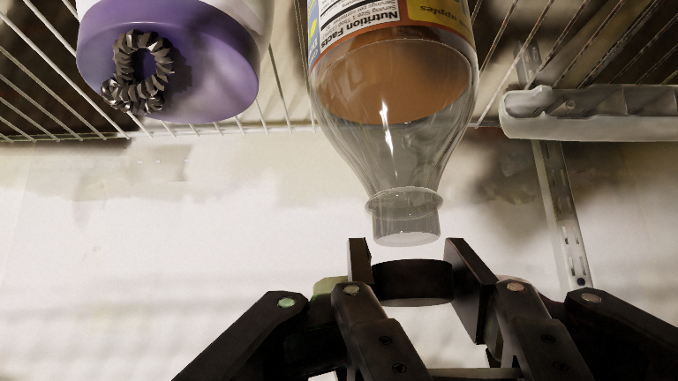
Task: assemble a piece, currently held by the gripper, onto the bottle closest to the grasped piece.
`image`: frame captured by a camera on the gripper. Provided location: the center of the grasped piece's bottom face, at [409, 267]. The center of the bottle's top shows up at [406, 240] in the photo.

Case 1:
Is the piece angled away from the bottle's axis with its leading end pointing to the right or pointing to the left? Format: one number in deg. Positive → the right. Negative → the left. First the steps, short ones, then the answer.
Leading end at [409, 267]
10 mm back along its center line: [411, 295]
If it were straight, that would be at [411, 295]
The difference has a component of 0.2 px to the left
At about 2.83 px/mm, that's 0.2 / 2.83 = 0.1 mm
Its rear end leans asin(0.1 / 10) = 1° that way, so its leading end points to the right
Final answer: +1
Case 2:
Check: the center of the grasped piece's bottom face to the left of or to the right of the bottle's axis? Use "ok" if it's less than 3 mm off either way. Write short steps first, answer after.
Leading end at [409, 267], bottle at [406, 240]
Gap along the axis ≈ 9.2 mm
Pushed straight on, it lands at [407, 242]
Its miss has a component of 1.0 px to the right
Scale that way ≈ 2.73 px/mm
Offset = 1.0 / 2.73 = 0.4 mm
Final answer: ok
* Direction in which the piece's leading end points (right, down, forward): [-0.01, -0.93, 0.36]
